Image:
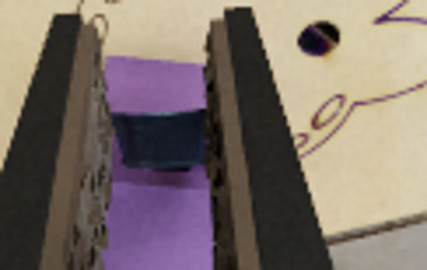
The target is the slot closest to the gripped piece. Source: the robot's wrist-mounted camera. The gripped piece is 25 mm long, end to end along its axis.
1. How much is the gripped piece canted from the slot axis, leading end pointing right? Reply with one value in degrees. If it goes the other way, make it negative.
7

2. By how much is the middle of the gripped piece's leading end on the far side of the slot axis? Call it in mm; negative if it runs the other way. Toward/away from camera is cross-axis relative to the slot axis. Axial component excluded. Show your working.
Leading end at [165, 165], slot at [164, 165]
Gap along the axis ≈ 5.2 mm
Pushed straight in, it lands at [162, 182]
Its miss has a component of 17.6 px closer to the camera
Scale that way ≈ 3.67 px/mm
Offset = 17.6 / 3.67 = 4.8 mm
So: -4.8

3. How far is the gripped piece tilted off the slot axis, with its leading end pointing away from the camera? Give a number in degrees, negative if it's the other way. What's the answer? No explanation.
24

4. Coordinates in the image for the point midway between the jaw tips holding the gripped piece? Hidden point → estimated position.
[156, 82]

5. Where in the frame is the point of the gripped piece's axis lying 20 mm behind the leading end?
[159, 124]

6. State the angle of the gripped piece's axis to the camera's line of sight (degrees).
20°

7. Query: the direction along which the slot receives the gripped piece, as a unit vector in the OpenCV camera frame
[-0.14, 0.74, 0.66]

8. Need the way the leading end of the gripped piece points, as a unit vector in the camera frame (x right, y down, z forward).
[0.05, 0.44, 0.90]
